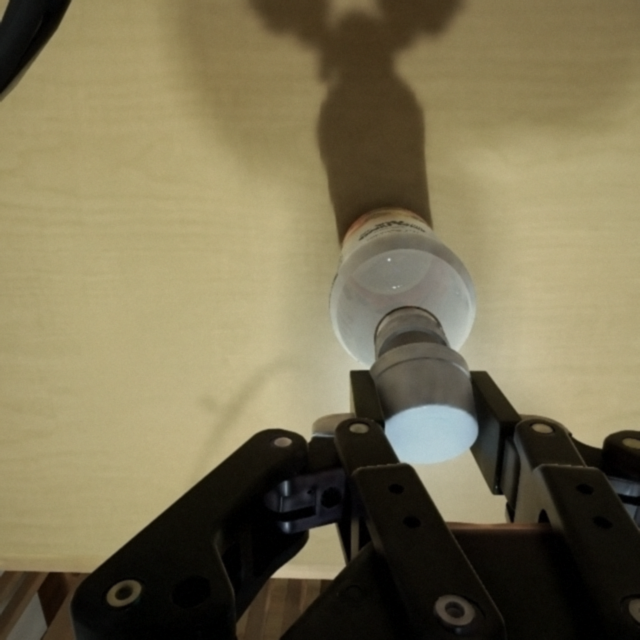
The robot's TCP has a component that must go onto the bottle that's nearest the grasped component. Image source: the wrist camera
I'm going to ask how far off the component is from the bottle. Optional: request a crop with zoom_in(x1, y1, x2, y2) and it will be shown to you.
zoom_in(330, 260, 500, 430)
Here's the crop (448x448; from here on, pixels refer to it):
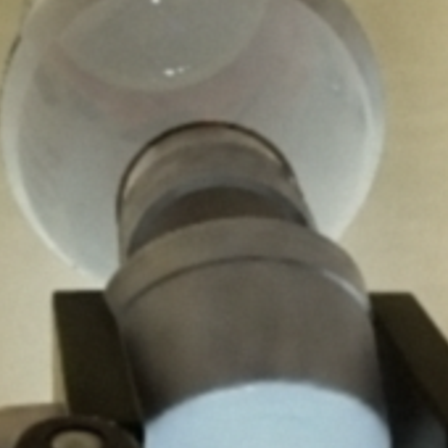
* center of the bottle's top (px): (220, 263)
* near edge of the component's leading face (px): (206, 219)
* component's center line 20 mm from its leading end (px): (253, 443)
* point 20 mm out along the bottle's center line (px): (236, 328)
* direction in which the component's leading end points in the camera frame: [0.01, -0.66, 0.75]
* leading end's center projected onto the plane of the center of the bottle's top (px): (220, 269)
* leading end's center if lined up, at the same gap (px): (230, 303)
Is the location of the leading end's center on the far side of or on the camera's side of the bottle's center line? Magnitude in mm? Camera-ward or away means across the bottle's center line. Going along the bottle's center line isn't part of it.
far side, 0.9 mm
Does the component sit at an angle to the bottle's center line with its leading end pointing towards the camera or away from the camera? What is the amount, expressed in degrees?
towards, 24°
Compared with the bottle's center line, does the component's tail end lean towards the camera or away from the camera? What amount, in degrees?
away, 24°
